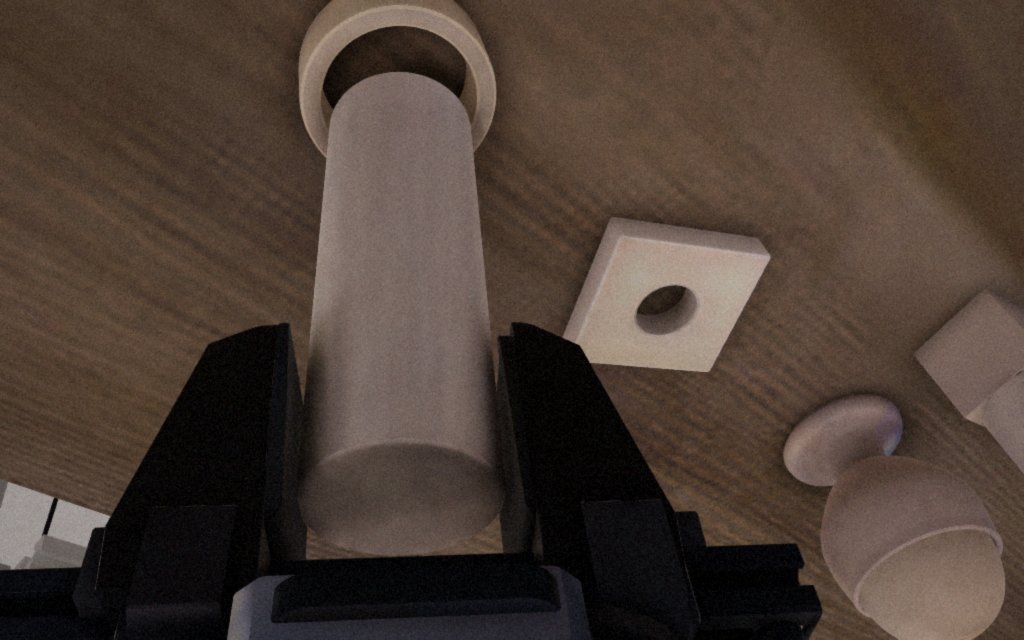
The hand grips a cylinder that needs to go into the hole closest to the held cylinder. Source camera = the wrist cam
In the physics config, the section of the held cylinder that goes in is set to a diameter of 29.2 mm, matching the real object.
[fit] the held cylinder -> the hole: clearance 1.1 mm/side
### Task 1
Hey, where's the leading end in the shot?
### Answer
(400, 133)
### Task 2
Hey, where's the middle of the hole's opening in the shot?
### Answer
(400, 103)
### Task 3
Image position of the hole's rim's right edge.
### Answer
(478, 88)
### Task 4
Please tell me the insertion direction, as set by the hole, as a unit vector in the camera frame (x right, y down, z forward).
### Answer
[-0.19, -0.63, 0.75]
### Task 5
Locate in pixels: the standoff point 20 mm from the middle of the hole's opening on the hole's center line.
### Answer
(411, 150)
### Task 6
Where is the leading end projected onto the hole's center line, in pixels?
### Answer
(402, 112)
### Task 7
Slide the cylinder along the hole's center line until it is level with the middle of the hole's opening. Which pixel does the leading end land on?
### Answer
(398, 124)
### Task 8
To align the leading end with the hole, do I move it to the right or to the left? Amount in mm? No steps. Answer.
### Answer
right, 1 mm
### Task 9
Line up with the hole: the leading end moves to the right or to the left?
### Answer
right
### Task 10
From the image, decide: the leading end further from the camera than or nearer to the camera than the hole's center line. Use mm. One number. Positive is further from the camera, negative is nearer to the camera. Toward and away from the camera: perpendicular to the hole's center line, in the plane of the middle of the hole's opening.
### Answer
5
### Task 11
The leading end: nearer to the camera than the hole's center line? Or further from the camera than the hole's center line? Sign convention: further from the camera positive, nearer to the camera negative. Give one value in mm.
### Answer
5
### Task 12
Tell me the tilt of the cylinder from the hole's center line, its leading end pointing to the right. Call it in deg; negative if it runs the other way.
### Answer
6
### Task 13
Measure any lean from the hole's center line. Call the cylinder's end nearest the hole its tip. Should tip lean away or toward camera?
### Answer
away
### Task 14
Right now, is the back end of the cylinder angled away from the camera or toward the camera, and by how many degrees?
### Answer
Away from the camera, 5 degrees
